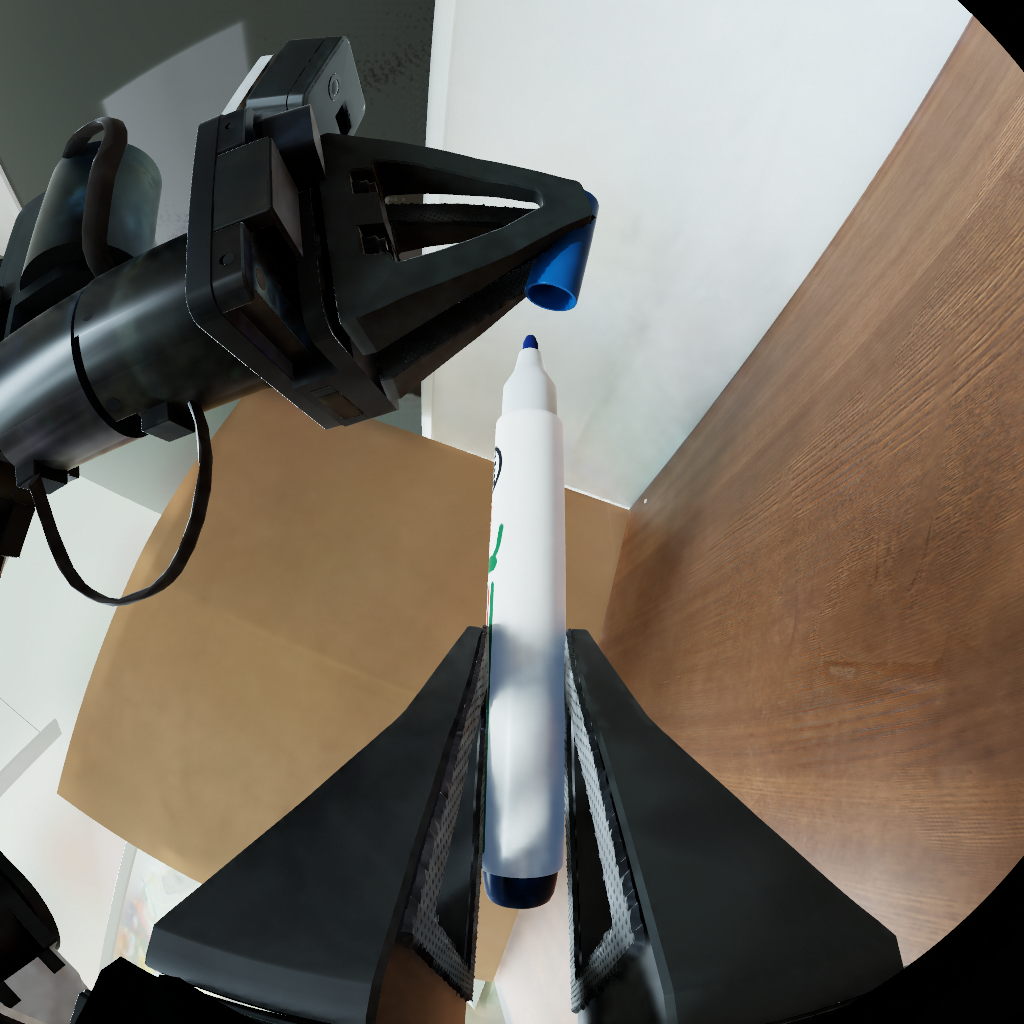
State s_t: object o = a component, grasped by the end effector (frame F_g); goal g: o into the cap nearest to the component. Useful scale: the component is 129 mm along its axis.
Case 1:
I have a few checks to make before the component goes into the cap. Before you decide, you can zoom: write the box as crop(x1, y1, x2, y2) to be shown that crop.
crop(420, 190, 660, 430)
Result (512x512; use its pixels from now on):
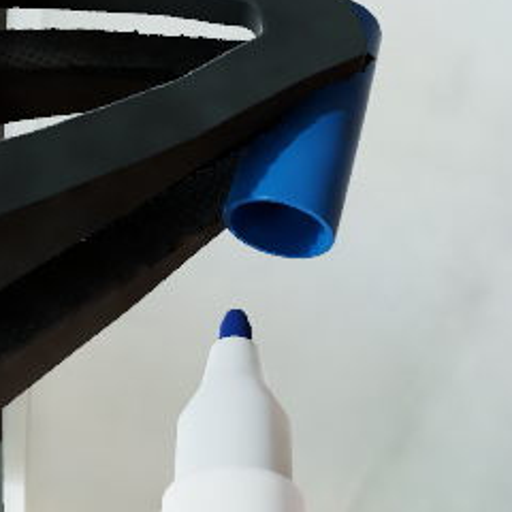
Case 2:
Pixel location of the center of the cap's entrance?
[278, 229]
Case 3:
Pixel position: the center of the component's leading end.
[235, 311]
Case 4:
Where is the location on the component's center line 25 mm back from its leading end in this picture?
[233, 483]
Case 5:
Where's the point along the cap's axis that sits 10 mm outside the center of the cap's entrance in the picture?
[261, 291]
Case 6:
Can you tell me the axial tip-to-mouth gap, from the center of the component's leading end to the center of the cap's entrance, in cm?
1.76 cm
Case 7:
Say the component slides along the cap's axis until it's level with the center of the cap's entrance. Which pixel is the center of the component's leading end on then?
[268, 194]
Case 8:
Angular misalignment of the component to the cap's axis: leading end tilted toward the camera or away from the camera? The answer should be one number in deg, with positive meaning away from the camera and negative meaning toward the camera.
17
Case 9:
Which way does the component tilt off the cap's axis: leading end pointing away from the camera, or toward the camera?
away
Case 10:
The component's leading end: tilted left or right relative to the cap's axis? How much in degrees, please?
left, 11°
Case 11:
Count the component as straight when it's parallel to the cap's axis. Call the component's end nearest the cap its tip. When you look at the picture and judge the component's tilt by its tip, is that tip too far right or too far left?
The tip is too far left.
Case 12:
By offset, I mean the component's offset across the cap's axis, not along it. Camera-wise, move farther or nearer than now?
Farther
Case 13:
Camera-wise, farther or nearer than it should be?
Nearer
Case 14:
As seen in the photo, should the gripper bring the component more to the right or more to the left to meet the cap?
It should bring it more to the right.
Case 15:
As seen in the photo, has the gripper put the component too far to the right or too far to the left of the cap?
It has put it too far to the left.
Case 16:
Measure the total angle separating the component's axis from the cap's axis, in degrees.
20°
